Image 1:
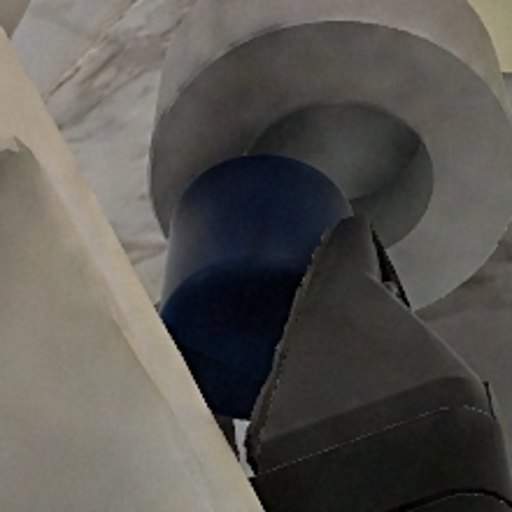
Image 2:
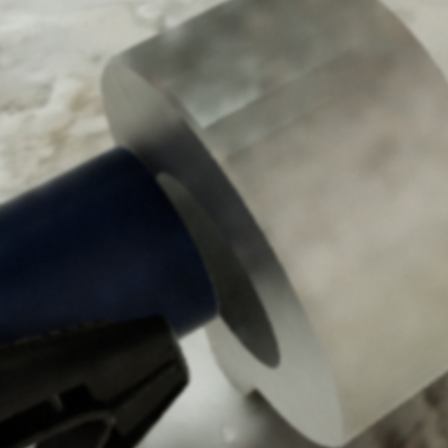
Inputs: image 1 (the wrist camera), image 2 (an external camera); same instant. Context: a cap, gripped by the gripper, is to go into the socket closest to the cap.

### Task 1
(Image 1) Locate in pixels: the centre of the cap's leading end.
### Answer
[263, 231]
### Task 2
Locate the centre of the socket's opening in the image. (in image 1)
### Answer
[336, 183]
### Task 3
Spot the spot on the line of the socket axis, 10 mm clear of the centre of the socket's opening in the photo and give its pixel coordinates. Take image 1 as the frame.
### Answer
[338, 225]
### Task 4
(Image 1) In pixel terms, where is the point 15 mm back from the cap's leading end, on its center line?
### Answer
[260, 297]
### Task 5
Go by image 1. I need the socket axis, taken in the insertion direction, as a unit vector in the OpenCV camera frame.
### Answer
[-0.05, -0.46, 0.88]
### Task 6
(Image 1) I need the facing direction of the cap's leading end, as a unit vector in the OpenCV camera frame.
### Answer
[-0.04, -0.44, 0.90]
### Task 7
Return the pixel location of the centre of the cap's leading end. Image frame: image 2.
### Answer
[167, 236]
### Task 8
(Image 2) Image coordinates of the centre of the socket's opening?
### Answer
[216, 276]
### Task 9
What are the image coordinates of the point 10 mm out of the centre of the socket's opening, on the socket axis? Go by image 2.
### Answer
[148, 317]
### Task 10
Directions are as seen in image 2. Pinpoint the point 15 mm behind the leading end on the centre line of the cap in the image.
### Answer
[69, 290]
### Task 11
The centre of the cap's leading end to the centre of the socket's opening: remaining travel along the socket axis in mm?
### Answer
0.9 mm
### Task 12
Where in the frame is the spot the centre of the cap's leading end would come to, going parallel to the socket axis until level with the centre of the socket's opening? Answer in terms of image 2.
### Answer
[173, 233]
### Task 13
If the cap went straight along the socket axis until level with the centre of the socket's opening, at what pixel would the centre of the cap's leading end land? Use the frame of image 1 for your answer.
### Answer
[263, 227]
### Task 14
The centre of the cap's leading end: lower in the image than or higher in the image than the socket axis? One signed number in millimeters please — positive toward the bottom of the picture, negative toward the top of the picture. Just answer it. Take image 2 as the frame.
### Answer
-7.5
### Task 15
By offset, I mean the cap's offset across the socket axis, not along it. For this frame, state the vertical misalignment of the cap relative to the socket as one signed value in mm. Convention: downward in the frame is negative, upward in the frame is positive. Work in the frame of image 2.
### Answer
+7.5 mm
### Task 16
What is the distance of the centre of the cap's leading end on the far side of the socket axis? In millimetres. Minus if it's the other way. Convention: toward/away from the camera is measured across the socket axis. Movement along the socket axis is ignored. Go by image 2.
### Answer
10.2
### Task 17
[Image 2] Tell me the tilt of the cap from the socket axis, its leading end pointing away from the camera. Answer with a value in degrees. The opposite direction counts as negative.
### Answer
1
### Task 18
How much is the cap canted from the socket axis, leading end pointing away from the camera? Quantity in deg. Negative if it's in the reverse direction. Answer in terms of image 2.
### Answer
1
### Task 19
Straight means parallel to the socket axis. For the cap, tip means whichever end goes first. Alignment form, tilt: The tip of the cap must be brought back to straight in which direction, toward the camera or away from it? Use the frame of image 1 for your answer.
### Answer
The tip must be brought back 2° toward the camera.
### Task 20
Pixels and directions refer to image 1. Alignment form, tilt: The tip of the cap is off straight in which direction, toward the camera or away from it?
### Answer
The tip is off straight by 2° away from the camera.
